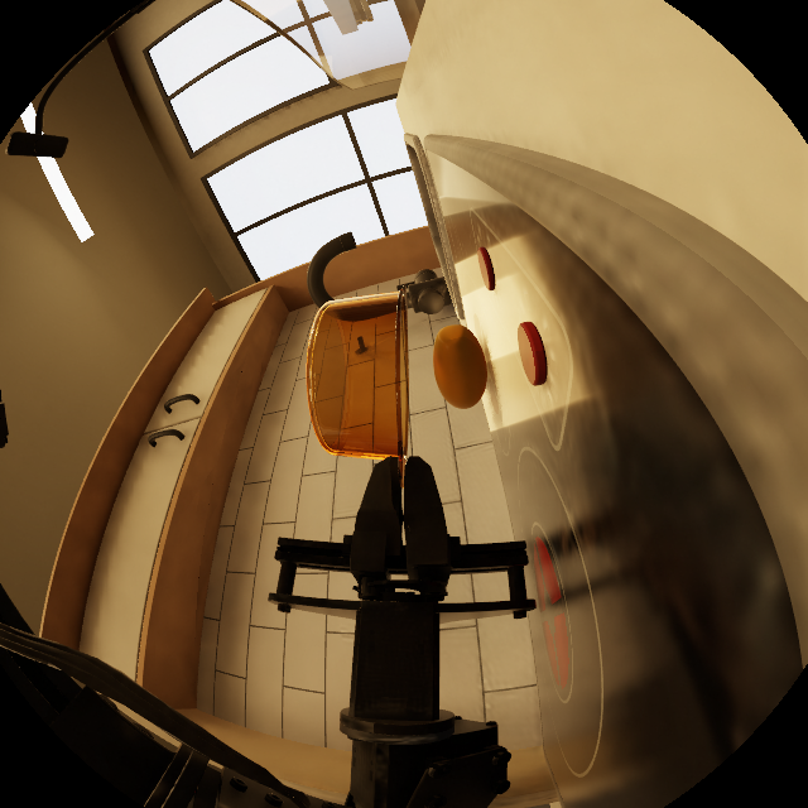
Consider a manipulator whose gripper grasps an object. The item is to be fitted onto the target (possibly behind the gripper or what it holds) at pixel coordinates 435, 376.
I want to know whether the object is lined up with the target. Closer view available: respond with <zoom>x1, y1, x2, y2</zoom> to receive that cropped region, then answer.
<zoom>240, 230, 520, 510</zoom>
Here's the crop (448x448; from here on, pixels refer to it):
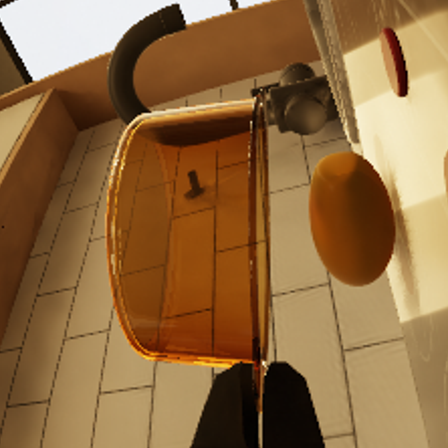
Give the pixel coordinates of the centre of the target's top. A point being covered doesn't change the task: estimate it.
(312,234)
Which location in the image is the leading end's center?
(265,234)
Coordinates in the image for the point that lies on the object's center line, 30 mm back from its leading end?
(169,236)
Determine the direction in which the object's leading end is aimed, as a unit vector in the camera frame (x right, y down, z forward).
[1.00, -0.01, -0.05]
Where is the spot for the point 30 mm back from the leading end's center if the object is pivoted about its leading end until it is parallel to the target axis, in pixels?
(174,256)
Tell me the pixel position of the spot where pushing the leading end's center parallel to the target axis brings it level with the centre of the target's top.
(310,224)
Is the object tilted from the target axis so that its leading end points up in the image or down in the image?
down
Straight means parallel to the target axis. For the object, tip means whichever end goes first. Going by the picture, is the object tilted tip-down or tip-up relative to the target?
tip-down
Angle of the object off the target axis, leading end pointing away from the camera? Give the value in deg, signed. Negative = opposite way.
6
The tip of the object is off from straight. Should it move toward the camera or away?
toward
